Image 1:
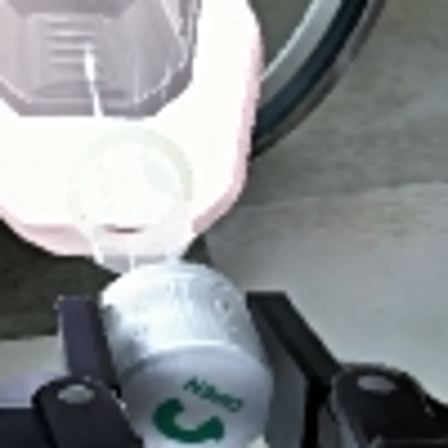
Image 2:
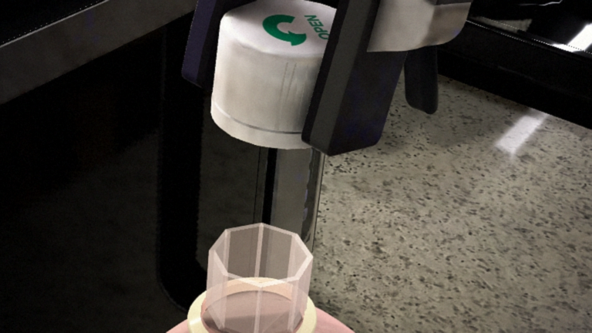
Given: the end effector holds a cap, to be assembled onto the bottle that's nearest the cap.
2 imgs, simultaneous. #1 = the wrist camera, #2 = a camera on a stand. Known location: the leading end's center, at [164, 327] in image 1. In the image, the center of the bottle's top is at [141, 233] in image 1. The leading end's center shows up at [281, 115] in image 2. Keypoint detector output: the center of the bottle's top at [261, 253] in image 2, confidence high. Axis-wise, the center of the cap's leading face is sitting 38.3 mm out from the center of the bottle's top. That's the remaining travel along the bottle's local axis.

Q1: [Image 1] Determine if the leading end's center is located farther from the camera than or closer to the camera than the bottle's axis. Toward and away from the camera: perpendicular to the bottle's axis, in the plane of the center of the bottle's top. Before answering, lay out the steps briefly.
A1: Image 1: leading end at [164, 327], bottle at [141, 233]
Image 2: leading end at [281, 115], bottle at [261, 253]
Let g be the gap along the axis, d the offset away from image 1's camera, and s the offset to the right in image 1
s ≈ 0.5 mm
In image 1 it looks 18.6 mm out along the axis: 0.53 g + 0.85 d = 18.6
In image 2 it looks 31.3 mm out along the axis: 0.79 g - 0.56 d - 0.25 s = 31.3
Solving: g = 38.3 mm, d = -2.0 mm
Final answer: Closer
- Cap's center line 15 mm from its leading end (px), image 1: [178, 379]
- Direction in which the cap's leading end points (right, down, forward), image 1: [-0.05, -0.56, 0.83]
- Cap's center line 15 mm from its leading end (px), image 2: [288, 56]
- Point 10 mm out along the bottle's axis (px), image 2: [264, 220]
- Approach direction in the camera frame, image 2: [-0.10, 0.84, 0.54]
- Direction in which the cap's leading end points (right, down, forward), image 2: [-0.11, 0.82, 0.56]
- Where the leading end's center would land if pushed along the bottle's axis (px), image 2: [267, 249]
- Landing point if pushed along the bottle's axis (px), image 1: [141, 225]
